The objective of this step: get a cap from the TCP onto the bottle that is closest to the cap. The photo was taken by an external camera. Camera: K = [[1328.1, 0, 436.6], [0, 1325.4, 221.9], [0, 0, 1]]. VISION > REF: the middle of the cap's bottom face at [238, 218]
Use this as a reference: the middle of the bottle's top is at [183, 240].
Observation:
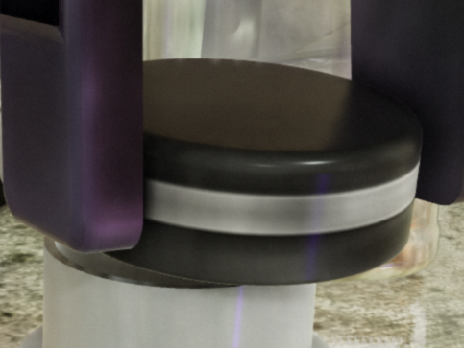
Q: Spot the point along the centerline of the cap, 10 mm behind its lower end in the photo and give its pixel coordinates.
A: [245, 136]
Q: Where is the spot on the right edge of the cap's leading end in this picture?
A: [408, 230]
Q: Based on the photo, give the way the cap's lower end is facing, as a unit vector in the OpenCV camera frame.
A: [-0.12, 0.93, 0.34]
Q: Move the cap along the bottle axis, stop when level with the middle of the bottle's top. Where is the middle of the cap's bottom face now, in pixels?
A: [237, 247]
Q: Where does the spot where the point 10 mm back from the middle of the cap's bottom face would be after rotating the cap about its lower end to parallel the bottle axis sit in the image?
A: [242, 135]
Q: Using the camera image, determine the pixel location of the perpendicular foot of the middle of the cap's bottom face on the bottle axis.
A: [184, 212]
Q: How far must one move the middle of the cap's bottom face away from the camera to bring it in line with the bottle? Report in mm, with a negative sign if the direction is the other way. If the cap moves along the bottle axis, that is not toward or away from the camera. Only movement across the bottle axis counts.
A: 2
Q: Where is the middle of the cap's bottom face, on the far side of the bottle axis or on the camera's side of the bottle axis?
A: camera's side
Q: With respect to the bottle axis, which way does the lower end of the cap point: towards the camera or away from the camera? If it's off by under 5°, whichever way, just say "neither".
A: neither
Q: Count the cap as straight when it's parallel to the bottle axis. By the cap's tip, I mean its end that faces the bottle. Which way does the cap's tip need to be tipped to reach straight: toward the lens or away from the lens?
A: Toward the lens, by 3°.
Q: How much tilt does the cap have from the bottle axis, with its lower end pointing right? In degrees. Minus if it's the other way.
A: -1
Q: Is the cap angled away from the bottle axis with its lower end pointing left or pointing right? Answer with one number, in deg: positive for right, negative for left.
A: -1
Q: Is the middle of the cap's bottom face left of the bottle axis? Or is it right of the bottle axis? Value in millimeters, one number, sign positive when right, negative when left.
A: 6
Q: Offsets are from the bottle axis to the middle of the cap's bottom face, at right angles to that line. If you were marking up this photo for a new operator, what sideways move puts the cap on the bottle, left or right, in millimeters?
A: Left, 6 mm
